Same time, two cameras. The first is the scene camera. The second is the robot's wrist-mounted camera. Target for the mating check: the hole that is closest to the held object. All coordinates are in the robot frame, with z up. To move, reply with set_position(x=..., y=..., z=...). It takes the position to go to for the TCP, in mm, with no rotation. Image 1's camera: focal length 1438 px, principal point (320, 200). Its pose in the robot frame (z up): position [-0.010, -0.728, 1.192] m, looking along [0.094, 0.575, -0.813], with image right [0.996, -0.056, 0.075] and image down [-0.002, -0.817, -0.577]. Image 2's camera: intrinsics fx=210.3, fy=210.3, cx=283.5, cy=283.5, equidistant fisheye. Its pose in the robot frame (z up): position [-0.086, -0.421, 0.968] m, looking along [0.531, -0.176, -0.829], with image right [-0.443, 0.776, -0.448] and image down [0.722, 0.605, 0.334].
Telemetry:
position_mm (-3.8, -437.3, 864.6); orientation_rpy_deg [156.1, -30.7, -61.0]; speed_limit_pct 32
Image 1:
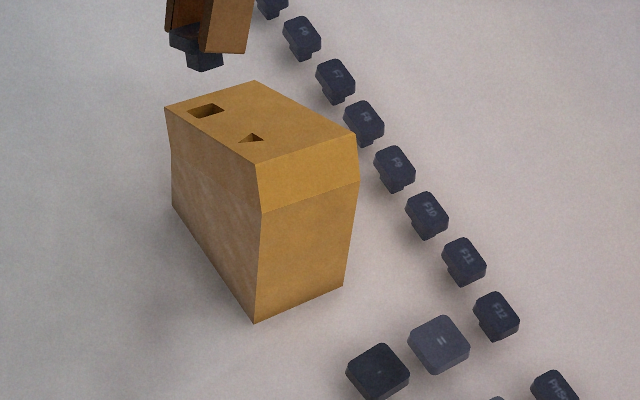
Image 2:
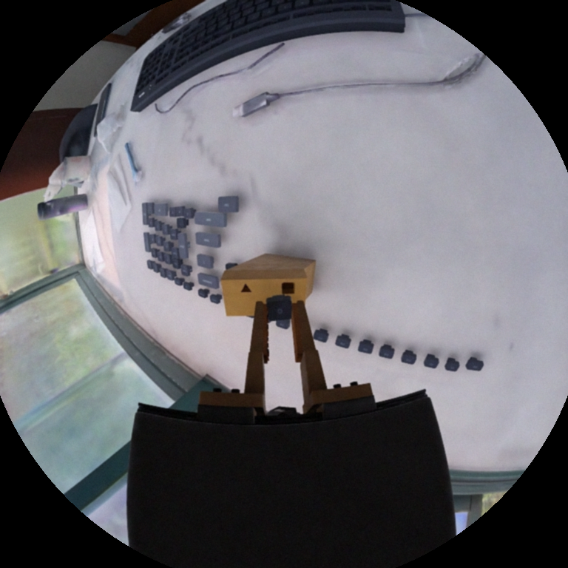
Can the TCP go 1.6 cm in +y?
set_position(x=-3.8, y=-421.3, z=864.6)
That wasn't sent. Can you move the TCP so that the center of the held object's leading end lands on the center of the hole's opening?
set_position(x=-3.7, y=-439.7, z=845.8)
